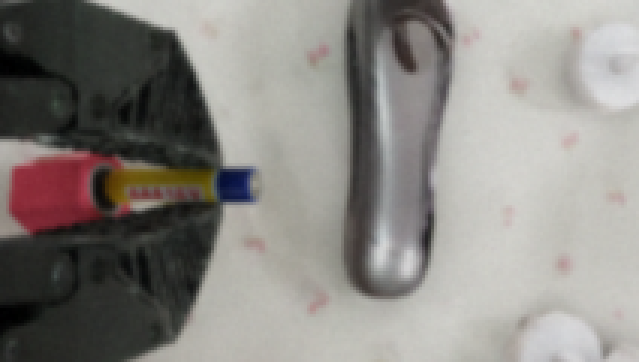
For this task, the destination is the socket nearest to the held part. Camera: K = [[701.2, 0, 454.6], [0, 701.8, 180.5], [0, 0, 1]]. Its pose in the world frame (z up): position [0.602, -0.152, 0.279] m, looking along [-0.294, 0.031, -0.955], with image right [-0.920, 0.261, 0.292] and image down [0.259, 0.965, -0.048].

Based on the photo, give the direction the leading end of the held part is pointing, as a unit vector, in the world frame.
[0.85, -0.24, -0.46]
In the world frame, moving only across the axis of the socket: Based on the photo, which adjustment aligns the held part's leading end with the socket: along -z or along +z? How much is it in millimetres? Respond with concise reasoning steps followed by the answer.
Move down in the image ≈ 0.6 mm, along [0.12, 0.99, -0.06]
Move farther from the camera ≈ -1.6 mm, along [-0.45, 0.00, -0.90]
z: 0.6 × -0.06 + -1.6 × -0.9 = 1.4 mm
Answer: +z, 1.4 mm
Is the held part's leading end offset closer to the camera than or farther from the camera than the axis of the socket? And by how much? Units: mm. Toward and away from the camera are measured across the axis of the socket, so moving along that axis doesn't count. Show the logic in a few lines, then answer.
Leading end at [115, 186], socket at [107, 189]
Gap along the axis ≈ 1.6 mm
Pushed straight in, it lands at [110, 186]
Its miss has a component of 3.7 px farther from the camera
Scale that way ≈ 2.22 px/mm
Offset = 3.7 / 2.22 = 1.7 mm
Answer: farther, 1.7 mm
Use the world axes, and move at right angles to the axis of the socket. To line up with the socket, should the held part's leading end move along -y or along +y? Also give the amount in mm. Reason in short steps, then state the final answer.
Move down in the image ≈ 0.6 mm, along [0.12, 0.99, -0.06]
Move farther from the camera ≈ -1.6 mm, along [-0.45, 0.00, -0.90]
y: 0.6 × 0.99 + -1.6 × 0.0 = 0.6 mm
Answer: +y, 0.6 mm
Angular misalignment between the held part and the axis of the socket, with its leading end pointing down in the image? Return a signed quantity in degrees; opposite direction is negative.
-6
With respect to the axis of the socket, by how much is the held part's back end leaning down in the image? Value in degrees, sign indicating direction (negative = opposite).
6
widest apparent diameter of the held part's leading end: 35 px
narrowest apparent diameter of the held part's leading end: 23 px
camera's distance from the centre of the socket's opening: 22.5 cm
